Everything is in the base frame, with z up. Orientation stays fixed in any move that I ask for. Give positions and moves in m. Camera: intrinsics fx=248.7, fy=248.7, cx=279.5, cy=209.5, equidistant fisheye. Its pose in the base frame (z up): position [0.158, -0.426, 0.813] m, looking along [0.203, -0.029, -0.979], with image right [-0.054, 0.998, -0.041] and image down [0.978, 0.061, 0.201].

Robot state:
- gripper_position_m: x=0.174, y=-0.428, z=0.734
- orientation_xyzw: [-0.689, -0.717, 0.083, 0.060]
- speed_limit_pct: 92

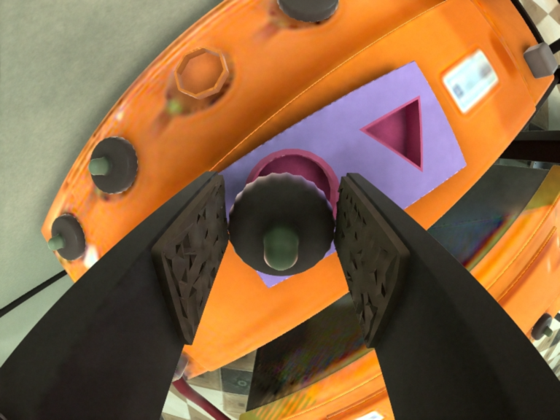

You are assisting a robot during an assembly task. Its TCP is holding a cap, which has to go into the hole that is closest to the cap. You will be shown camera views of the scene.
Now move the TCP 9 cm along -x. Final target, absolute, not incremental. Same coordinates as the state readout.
x=0.084, y=-0.428, z=0.734
